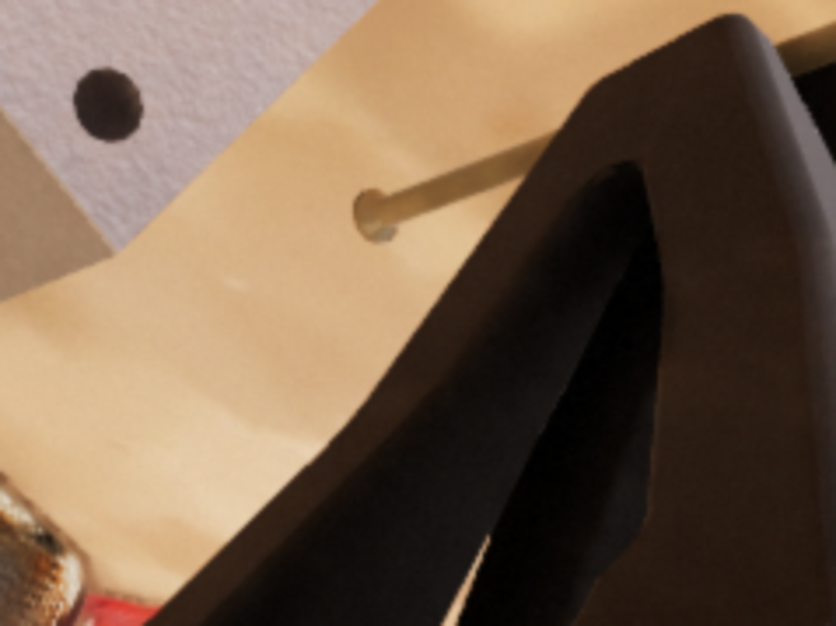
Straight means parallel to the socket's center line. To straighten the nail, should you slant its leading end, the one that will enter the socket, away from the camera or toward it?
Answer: away

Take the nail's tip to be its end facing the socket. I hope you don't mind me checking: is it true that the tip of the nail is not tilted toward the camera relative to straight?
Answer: No

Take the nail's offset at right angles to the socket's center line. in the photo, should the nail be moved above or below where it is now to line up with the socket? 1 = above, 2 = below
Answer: 1

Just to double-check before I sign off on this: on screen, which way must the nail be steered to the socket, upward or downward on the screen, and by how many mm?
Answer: Upward, 19 mm

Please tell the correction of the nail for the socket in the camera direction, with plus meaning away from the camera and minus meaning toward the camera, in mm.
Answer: -6 mm

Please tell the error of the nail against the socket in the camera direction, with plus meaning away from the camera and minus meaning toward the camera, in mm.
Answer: +6 mm

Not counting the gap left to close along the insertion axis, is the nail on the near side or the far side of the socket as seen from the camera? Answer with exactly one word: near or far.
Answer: far
